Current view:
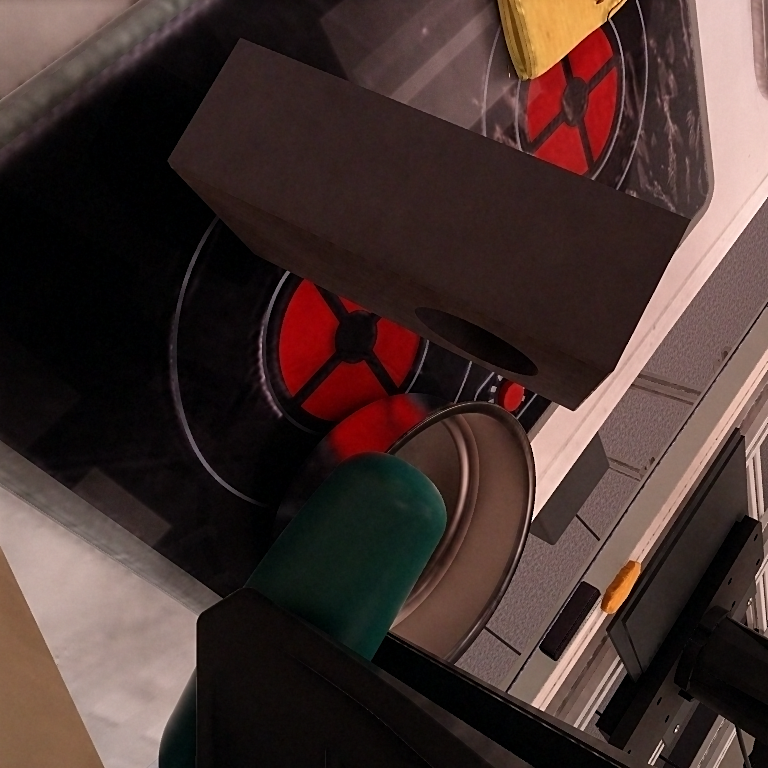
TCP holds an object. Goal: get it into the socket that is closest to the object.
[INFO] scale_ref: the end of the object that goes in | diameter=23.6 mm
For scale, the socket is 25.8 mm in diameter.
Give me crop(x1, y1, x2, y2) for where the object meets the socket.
crop(250, 250, 720, 720)
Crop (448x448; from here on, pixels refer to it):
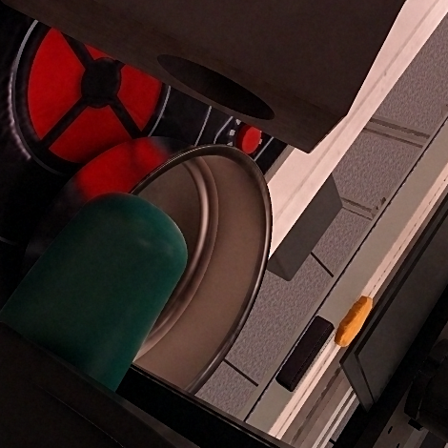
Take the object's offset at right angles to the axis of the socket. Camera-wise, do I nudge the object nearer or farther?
farther
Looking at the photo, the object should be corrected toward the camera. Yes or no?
No
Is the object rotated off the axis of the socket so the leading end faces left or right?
Right
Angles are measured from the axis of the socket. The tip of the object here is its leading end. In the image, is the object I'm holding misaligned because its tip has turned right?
Yes
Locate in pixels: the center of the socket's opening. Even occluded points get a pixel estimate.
[214, 88]
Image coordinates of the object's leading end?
[152, 204]
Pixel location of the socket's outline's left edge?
[157, 58]
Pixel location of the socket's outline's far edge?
[209, 98]
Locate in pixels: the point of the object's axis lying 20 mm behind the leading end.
[97, 295]
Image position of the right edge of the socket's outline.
[273, 118]
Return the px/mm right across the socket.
5.1
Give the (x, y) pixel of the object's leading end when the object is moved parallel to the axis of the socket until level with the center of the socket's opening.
[215, 86]
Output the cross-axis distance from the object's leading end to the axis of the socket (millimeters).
2
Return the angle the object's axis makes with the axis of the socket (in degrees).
3
